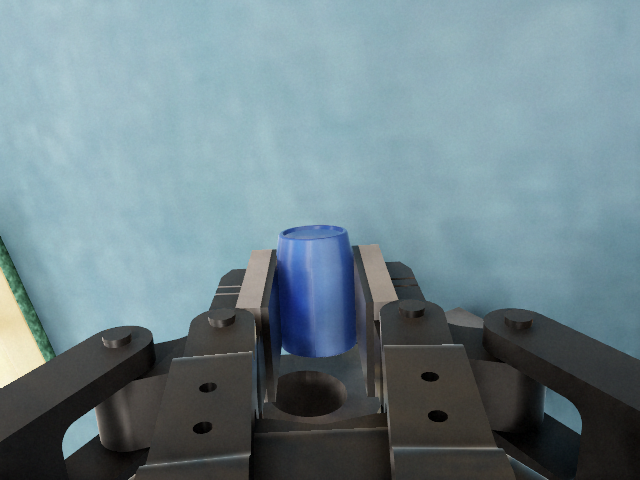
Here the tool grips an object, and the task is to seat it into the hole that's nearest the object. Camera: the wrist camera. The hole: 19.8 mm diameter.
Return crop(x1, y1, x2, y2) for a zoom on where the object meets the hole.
crop(160, 170, 470, 480)
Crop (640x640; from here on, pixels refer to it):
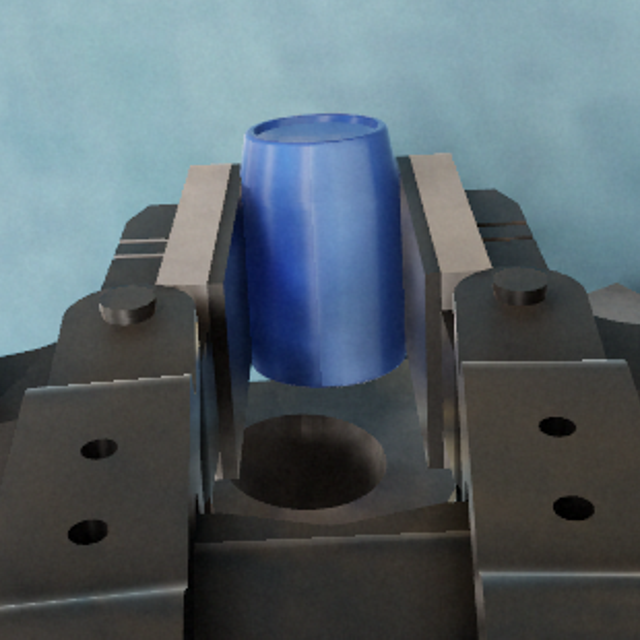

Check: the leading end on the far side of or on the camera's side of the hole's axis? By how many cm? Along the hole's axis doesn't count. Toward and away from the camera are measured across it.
far side, 0.63 cm

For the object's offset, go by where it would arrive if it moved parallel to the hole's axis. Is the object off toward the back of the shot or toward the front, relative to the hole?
Toward the back

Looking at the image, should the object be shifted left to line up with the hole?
Yes

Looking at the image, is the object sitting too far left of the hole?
No

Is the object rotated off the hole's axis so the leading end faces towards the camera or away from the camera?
towards

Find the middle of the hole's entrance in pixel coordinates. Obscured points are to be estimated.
(305, 459)

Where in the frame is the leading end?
(328, 356)

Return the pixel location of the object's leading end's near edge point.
(327, 389)

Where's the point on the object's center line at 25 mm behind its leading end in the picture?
(317, 159)

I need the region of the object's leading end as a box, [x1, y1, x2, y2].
[250, 328, 406, 389]

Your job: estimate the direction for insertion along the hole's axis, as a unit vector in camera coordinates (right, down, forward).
[-0.03, 0.94, 0.35]

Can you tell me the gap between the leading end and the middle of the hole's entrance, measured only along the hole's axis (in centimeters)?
1.06 cm

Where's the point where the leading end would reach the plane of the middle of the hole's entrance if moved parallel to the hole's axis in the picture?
(326, 430)

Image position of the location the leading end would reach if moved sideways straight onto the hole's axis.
(307, 383)
